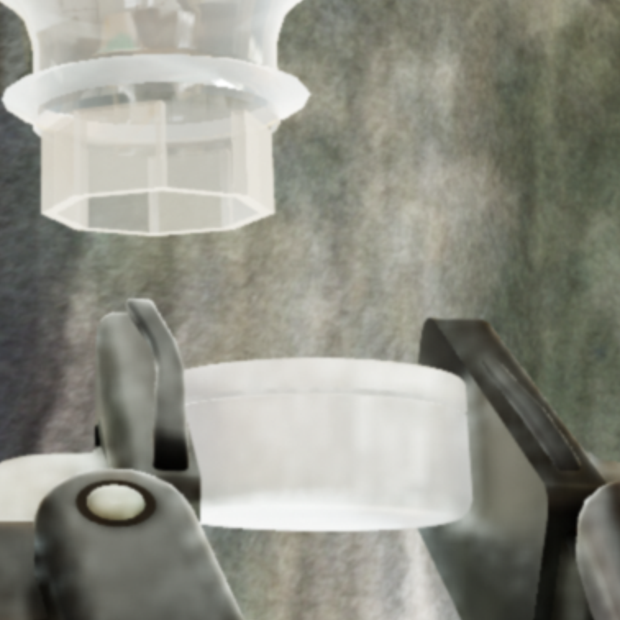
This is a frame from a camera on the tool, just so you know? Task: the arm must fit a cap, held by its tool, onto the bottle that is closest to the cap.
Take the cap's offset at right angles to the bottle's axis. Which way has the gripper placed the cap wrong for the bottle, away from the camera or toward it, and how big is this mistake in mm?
Toward the camera, 3 mm.

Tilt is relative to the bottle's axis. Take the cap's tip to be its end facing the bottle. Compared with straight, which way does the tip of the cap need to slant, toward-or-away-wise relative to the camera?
Toward the camera

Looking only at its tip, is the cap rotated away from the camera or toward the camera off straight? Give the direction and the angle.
Away from the camera, 3°

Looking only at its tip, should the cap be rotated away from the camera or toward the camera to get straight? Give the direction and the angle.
Toward the camera, 3°

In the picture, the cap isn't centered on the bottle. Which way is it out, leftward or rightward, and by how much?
Rightward, 14 mm

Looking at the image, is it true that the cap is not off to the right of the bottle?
No
